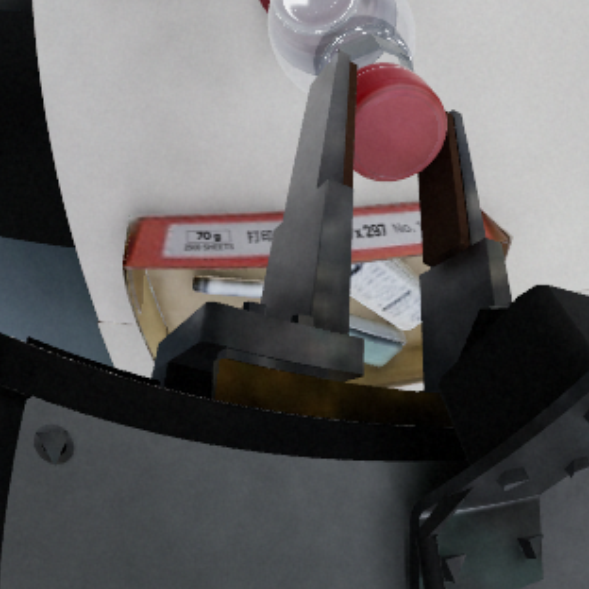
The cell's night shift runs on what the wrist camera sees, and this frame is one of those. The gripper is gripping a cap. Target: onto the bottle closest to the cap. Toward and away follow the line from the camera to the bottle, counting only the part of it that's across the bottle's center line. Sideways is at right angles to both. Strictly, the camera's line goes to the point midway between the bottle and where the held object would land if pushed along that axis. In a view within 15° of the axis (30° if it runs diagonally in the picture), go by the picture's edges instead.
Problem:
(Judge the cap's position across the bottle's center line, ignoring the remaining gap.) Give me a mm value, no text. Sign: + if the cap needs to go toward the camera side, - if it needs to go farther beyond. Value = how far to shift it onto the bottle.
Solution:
6.0
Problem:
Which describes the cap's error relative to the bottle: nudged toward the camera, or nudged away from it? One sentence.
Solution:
It's nudged away from the camera.
